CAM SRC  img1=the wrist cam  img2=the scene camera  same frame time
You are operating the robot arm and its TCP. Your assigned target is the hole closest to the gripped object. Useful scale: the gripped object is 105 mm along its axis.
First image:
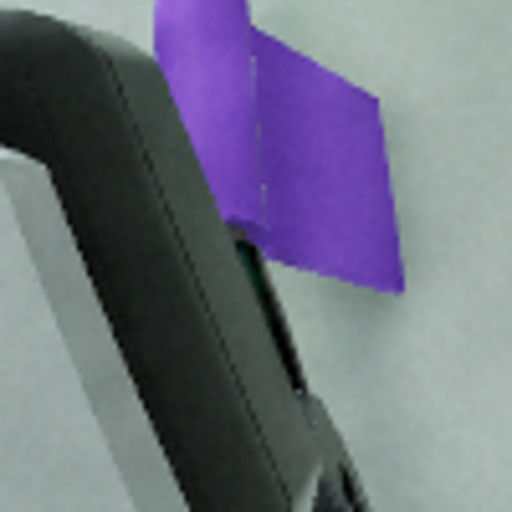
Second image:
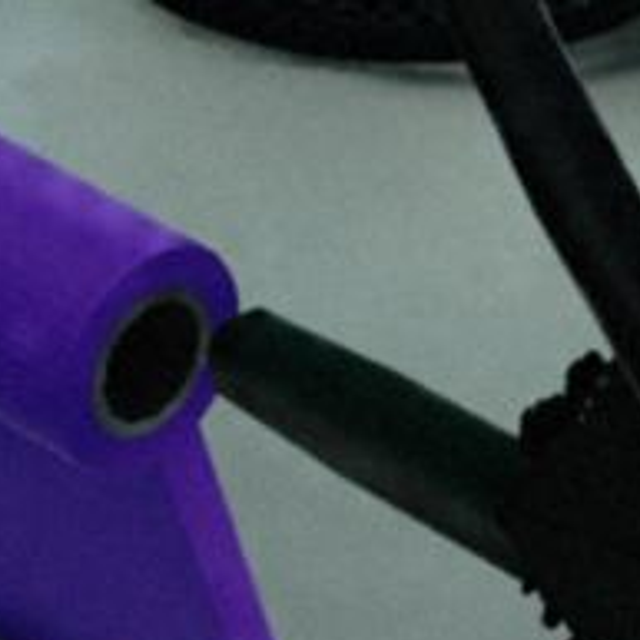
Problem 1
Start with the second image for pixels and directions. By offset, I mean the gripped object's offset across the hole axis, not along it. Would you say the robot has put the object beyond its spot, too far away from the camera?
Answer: Yes

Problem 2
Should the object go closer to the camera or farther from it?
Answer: Closer

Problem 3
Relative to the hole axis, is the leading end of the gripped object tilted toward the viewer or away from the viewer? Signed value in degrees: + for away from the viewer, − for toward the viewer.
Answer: -14
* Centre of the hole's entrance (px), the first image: (212, 236)
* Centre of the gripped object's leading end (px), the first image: (236, 243)
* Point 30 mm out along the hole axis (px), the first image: (220, 388)
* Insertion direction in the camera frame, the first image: [-0.06, -0.88, 0.48]
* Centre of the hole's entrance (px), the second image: (152, 362)
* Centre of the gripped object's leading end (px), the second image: (220, 339)
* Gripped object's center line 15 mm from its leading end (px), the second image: (366, 421)
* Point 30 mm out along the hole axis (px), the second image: (412, 510)
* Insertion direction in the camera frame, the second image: [-0.72, -0.44, 0.53]
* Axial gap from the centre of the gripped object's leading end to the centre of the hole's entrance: 2.8 mm
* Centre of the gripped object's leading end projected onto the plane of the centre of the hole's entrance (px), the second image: (197, 326)
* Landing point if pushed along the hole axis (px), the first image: (235, 229)

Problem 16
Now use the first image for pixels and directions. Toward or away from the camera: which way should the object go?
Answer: Away from the camera

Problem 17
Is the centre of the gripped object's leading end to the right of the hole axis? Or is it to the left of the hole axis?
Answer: Right

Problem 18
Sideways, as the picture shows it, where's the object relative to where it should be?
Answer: Too far right
